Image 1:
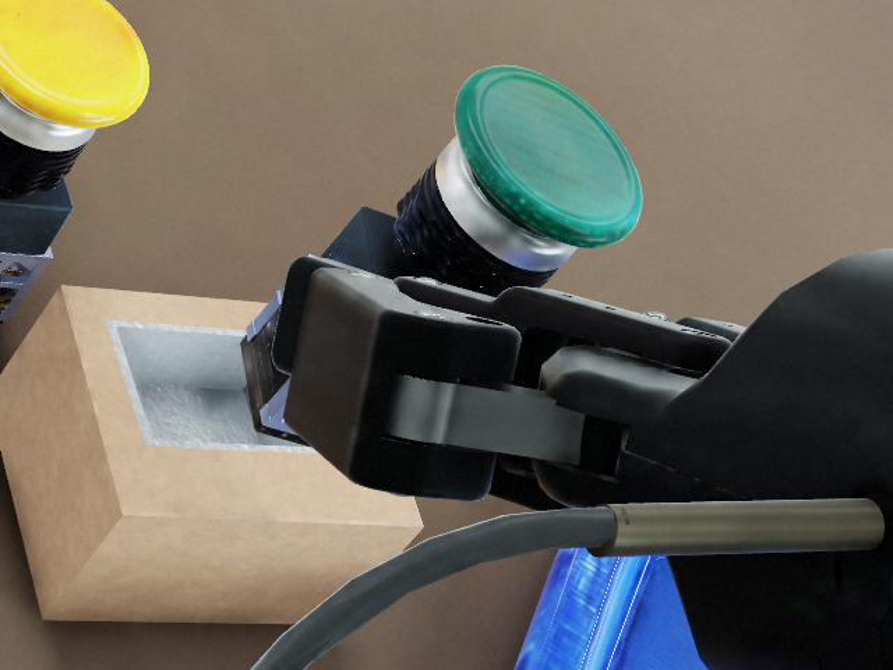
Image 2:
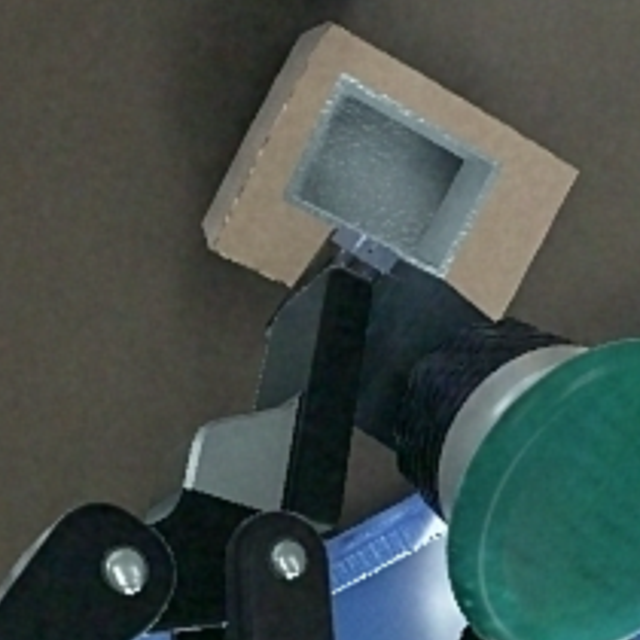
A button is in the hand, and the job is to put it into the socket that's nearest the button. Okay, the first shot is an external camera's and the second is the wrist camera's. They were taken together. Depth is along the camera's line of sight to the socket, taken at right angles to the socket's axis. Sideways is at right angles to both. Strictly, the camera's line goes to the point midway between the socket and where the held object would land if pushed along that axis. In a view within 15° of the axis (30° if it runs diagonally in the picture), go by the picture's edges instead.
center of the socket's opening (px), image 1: (217, 387)
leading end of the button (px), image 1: (322, 410)
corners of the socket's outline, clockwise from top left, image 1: (116, 326), (283, 339), (317, 448), (148, 439)
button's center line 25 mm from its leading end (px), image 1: (393, 331)
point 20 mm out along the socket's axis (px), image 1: (261, 329)
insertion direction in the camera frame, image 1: [-0.49, 0.59, 0.65]
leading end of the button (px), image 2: (368, 327)
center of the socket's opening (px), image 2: (393, 179)
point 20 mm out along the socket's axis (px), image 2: (421, 189)
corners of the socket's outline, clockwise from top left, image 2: (348, 82), (493, 166), (437, 271), (287, 196)
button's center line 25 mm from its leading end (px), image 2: (420, 370)
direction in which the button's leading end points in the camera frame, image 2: [-0.43, -0.25, 0.87]
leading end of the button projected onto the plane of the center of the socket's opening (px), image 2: (333, 289)
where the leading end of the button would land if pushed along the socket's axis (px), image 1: (248, 502)
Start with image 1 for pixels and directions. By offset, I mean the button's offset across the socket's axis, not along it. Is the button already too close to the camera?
Yes
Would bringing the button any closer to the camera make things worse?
Yes
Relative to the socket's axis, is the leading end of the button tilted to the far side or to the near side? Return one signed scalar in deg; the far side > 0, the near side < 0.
-5
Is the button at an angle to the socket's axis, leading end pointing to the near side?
yes
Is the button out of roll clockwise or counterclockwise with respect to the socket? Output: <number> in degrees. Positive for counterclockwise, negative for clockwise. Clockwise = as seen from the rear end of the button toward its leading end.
-11
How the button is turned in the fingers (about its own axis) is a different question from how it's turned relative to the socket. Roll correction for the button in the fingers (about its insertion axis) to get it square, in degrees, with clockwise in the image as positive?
-12°
